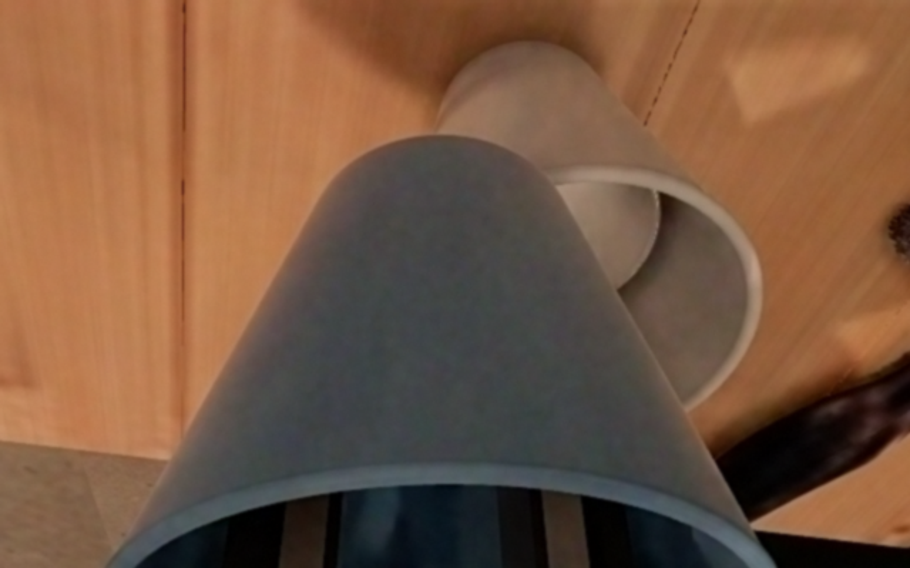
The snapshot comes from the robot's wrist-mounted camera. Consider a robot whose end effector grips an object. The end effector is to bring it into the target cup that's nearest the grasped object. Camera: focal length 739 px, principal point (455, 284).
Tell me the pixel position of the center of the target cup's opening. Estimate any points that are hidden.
(565, 337)
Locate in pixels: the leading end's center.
(440, 236)
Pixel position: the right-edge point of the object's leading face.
(566, 222)
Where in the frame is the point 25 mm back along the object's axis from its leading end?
(440, 327)
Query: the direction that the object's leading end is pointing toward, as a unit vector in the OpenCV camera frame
[-0.01, -0.70, 0.72]
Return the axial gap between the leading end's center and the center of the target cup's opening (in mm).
4.8
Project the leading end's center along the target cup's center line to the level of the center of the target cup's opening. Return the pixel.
(440, 222)
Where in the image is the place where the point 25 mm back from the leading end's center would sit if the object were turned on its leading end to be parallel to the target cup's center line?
(442, 322)
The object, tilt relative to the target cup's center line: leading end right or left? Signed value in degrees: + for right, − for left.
+1
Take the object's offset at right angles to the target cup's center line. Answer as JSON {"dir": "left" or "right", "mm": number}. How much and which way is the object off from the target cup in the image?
{"dir": "left", "mm": 24.5}
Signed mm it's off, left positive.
24.5 mm
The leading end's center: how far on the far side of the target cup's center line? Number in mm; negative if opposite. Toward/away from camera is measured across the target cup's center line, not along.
-38.2
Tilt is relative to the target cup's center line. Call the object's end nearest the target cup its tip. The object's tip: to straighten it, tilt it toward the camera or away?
Away, by 3°.
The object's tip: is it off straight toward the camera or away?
Toward, by 3°.
